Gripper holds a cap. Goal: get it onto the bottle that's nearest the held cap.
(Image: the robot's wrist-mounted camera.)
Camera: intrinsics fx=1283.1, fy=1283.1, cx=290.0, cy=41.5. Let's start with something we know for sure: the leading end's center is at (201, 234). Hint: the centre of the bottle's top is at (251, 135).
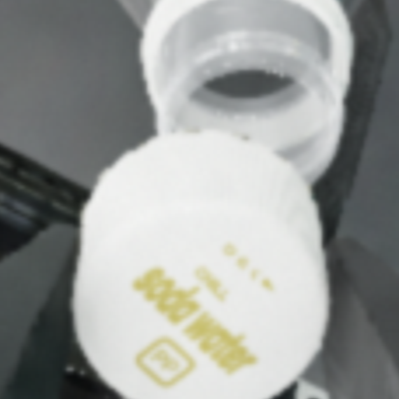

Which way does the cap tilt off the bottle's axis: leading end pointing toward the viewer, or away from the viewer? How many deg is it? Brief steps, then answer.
If it were straight, the cap would be seen about 40° from end-on
It's seen about 31° from end-on
Its tail end leans 40 - 31 = 9° toward the viewer, so its leading end points away from the viewer
So: 9° away
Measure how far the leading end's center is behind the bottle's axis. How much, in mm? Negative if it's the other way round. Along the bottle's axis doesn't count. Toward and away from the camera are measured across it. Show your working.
Leading end at (201, 234), bottle at (251, 135)
Gap along the axis ≈ 16.8 mm
Pushed straight on, it lands at (202, 156)
Its miss has a component of 18.9 px away from the viewer
Scale that way ≈ 5.83 px/mm
Offset = 18.9 / 5.83 = 3.2 mm
So: 3.2
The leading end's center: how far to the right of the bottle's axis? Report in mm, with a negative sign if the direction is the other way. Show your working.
Leading end at (201, 234), bottle at (251, 135)
Gap along the axis ≈ 16.8 mm
Pushed straight on, it lands at (202, 156)
Its miss has a component of 49.8 px to the left
Scale that way ≈ 7.23 px/mm
Offset = 49.8 / 7.23 = 6.9 mm
So: -6.9
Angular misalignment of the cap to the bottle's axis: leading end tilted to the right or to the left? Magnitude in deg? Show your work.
Leading end at (201, 234)
10 mm back along its center line: (201, 277)
If it were straight, that would be at (201, 288)
The difference has a component of 0.9 px to the right
At about 8.28 px/mm, that's 0.9 / 8.28 = 0.1 mm
Its tail end leans asin(0.1 / 10) = 1° that way, so its leading end points to the left
So: 1° left
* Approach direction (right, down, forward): [-0.05, -0.53, 0.85]
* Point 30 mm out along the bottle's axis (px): (258, 285)
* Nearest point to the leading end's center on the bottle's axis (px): (255, 213)
